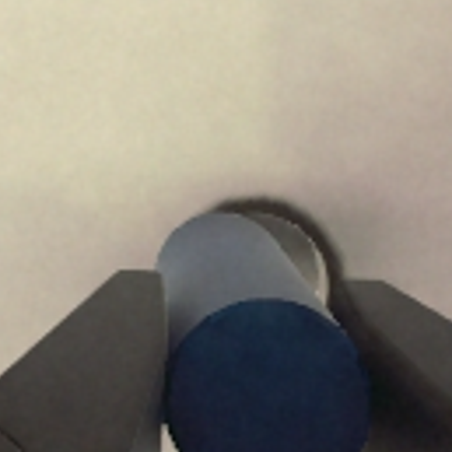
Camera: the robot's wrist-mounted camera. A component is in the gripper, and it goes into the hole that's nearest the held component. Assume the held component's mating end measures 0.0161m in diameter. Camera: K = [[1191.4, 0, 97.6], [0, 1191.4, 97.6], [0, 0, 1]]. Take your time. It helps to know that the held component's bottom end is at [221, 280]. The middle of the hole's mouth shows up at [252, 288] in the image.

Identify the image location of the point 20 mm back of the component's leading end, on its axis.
[236, 318]

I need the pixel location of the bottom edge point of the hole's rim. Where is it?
[252, 365]

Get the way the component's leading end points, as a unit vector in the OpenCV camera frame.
[0.03, -0.04, 1.00]

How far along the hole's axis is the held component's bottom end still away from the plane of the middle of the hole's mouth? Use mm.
Unclear when looking along the axis: about 0 to 8 mm. A side view would settle it.

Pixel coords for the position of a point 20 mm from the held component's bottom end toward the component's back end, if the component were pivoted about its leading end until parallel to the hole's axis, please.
[237, 317]

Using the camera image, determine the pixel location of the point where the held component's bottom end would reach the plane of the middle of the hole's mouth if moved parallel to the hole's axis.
[218, 274]

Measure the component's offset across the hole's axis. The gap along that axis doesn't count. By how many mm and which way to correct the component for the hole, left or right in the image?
4.0 mm right

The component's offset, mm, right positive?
-4.0 mm

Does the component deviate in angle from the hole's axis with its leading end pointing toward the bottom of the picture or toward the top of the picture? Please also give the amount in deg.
0 degrees

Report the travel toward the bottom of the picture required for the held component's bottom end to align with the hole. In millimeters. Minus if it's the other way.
1.6

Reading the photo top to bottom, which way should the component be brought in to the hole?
Toward the bottom
